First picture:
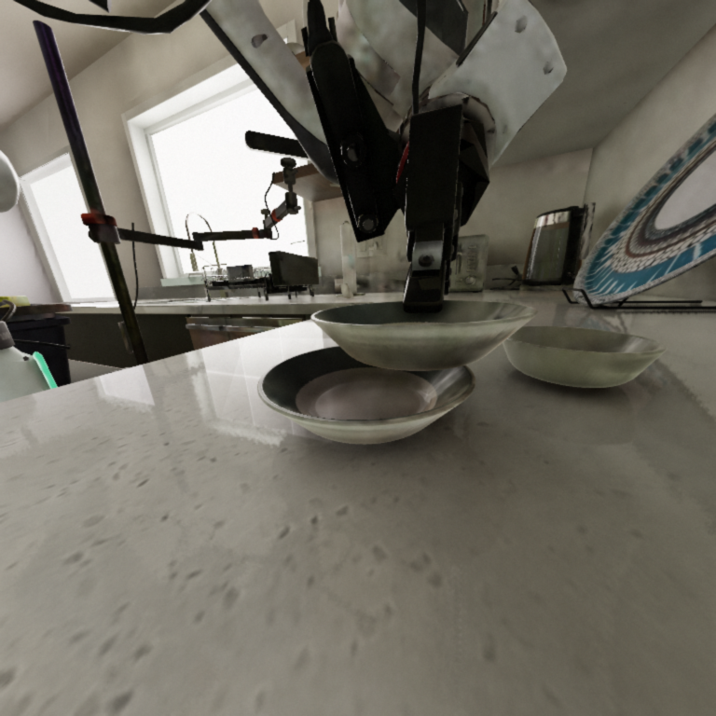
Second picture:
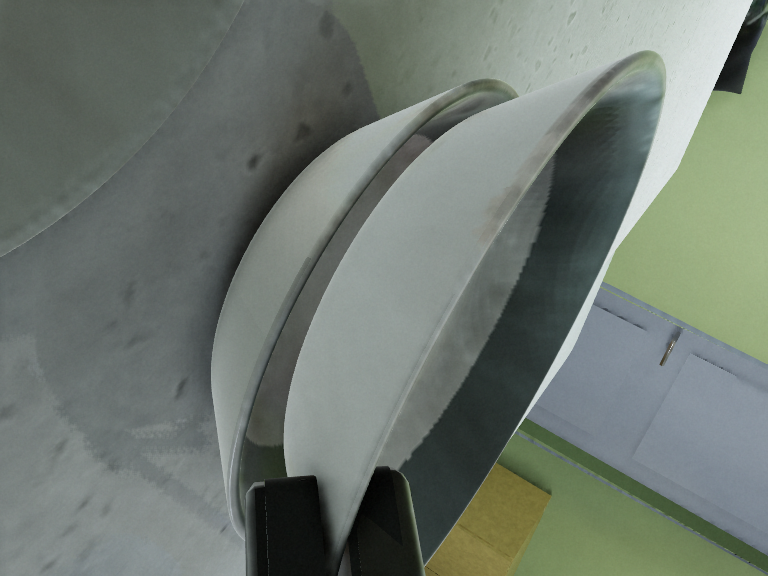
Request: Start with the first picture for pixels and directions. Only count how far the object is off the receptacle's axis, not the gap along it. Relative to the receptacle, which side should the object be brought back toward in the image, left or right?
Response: Left

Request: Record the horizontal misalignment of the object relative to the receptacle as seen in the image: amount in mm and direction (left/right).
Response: 21.5 mm right

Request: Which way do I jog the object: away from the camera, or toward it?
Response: toward

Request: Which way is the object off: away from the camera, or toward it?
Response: away
